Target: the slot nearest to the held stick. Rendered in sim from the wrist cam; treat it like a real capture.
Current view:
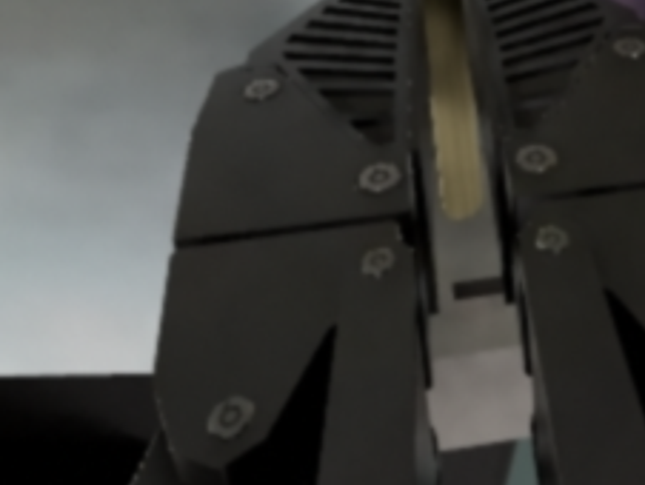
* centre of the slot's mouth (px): [478, 287]
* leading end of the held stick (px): [463, 215]
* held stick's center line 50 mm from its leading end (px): [445, 26]
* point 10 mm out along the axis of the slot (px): [475, 255]
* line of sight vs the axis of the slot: 43°
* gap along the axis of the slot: 21.7 mm
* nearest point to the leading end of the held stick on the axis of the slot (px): [470, 215]
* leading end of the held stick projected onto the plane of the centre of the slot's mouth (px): [472, 287]
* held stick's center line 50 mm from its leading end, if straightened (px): [441, 25]
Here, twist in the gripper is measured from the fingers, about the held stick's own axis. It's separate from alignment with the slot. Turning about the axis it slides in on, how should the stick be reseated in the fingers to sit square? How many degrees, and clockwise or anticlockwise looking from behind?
14 degrees clockwise
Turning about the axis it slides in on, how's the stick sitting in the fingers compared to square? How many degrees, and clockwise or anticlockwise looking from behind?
14 degrees anticlockwise
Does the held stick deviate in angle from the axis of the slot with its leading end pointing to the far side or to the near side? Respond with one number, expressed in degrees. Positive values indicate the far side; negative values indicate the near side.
1
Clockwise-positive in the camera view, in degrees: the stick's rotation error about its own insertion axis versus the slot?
-14°
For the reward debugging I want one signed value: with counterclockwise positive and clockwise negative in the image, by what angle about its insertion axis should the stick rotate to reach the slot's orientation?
-14°
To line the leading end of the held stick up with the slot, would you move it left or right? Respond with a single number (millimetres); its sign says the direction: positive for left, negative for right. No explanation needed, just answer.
-1.6
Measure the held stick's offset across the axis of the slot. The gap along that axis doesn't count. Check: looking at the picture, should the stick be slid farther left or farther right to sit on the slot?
Farther right
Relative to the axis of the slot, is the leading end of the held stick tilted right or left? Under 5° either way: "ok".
ok
